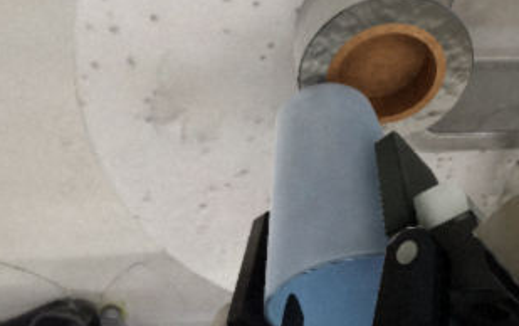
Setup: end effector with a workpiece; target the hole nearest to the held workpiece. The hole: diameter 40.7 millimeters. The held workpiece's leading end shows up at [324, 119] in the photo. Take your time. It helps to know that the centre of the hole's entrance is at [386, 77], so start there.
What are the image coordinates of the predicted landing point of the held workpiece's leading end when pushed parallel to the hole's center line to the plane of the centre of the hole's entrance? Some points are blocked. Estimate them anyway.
[321, 102]
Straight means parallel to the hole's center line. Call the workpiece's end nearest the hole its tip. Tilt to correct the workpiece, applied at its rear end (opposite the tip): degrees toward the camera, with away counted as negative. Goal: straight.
5°
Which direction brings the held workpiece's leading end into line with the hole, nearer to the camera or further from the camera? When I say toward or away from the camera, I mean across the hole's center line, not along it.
Nearer
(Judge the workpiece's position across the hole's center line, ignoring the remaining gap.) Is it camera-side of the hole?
No.
